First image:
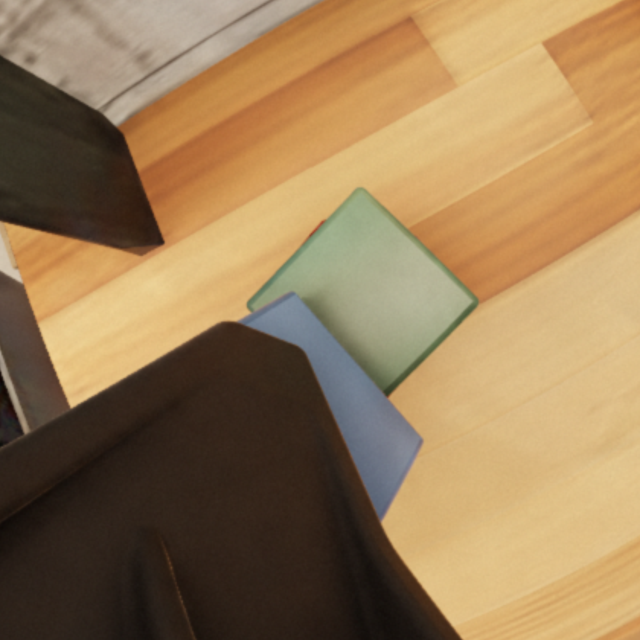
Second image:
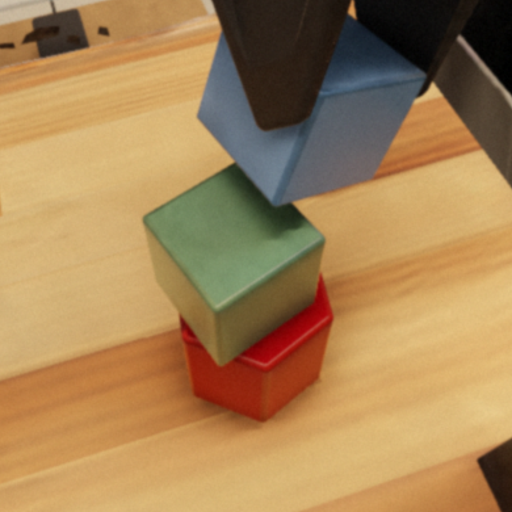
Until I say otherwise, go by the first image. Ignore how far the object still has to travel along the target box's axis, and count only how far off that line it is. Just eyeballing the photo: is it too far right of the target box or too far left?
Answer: It's too far left.

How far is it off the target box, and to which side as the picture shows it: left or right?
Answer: 9 mm to the left

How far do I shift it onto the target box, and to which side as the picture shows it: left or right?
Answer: 9 mm to the right

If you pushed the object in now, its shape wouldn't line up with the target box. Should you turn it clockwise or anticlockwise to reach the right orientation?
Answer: Turn it anticlockwise.

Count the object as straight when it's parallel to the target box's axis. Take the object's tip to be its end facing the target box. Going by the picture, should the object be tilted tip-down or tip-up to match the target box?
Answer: tip-down

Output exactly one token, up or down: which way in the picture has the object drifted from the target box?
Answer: down

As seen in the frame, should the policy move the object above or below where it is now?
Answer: Above

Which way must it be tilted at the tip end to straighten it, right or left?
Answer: left
